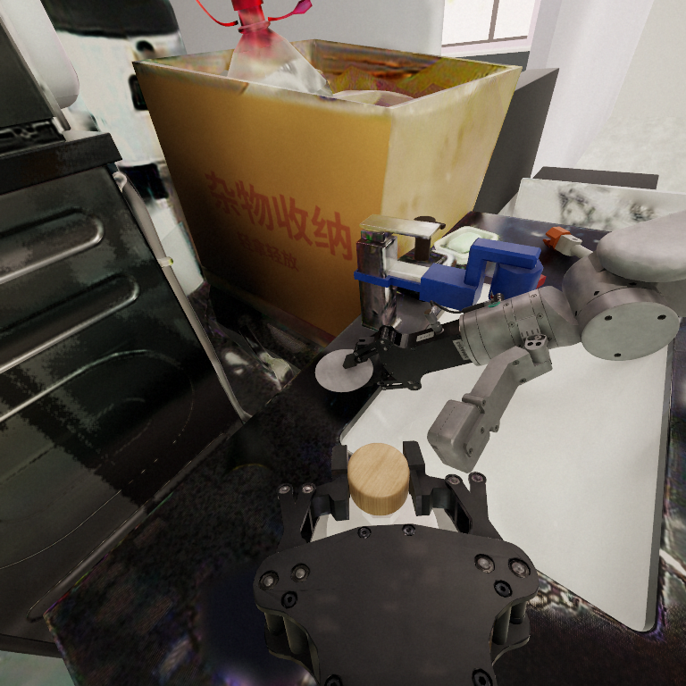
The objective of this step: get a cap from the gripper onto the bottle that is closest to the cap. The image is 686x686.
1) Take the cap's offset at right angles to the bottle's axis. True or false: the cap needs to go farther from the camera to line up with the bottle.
True
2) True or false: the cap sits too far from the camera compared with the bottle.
False
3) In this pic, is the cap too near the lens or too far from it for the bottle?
Too near
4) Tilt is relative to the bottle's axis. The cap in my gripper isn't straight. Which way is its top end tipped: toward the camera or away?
Away from the camera.
